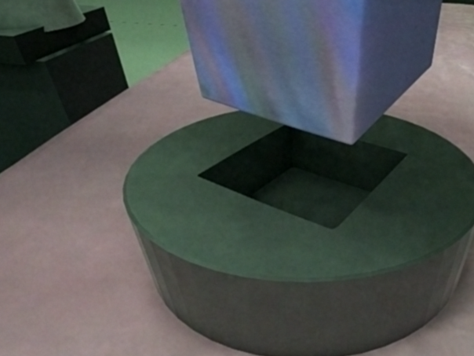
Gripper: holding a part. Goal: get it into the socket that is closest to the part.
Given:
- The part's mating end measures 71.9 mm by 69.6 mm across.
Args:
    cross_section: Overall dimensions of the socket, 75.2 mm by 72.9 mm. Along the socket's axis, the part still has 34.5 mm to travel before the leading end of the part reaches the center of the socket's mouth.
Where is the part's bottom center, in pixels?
(321, 82)
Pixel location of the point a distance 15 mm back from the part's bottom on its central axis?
(320, 39)
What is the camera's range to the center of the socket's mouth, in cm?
19.3 cm
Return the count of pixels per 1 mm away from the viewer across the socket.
1.0
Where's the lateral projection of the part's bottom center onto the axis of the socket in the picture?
(306, 82)
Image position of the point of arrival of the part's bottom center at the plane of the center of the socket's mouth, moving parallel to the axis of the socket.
(320, 165)
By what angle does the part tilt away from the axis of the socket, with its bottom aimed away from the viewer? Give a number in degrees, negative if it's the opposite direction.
5.7
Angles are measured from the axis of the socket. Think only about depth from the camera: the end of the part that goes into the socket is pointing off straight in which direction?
Away from the camera
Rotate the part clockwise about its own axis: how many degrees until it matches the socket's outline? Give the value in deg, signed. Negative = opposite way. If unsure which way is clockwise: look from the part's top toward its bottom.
-0.1
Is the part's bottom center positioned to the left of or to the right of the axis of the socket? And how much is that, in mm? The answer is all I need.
Right, 6 mm
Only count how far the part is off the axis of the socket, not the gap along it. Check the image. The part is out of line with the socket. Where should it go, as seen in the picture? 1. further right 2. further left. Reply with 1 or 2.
2
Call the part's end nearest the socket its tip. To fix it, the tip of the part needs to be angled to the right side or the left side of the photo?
It needs to be angled to the left side.
